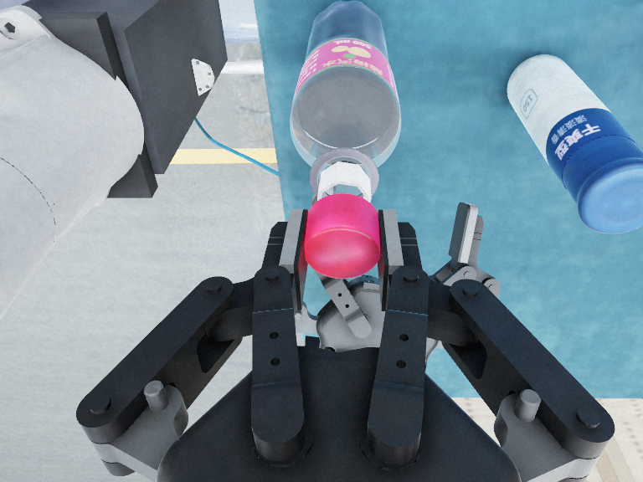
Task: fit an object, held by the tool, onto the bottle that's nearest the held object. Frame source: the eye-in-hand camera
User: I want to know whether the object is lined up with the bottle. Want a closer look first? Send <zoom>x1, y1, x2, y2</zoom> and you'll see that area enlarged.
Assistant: <zoom>280, 150, 410, 280</zoom>
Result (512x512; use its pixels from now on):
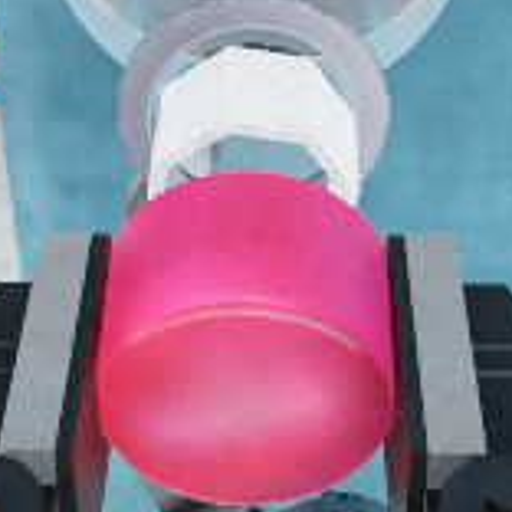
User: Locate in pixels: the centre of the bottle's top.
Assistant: (250, 212)
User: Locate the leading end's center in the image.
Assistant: (248, 282)
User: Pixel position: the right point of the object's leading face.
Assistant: (391, 286)
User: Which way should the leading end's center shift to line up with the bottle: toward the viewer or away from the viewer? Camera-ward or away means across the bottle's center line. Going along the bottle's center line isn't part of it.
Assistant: away
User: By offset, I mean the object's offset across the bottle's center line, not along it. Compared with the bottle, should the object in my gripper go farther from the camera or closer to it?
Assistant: It should go farther from the camera.
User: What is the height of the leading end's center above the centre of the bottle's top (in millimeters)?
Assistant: 15.9 mm
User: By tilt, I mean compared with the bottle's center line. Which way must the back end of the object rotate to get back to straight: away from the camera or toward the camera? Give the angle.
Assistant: Toward the camera, 5°
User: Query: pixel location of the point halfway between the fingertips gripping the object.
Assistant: (246, 341)
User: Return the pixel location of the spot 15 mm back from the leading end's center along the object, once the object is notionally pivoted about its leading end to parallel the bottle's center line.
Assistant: (246, 375)
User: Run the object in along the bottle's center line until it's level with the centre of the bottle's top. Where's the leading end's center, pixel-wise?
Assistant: (250, 195)
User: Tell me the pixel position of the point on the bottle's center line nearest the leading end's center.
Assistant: (248, 299)
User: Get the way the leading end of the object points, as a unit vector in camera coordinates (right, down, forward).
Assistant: [0.06, -0.70, 0.71]
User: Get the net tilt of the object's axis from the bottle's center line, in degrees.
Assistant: 5°
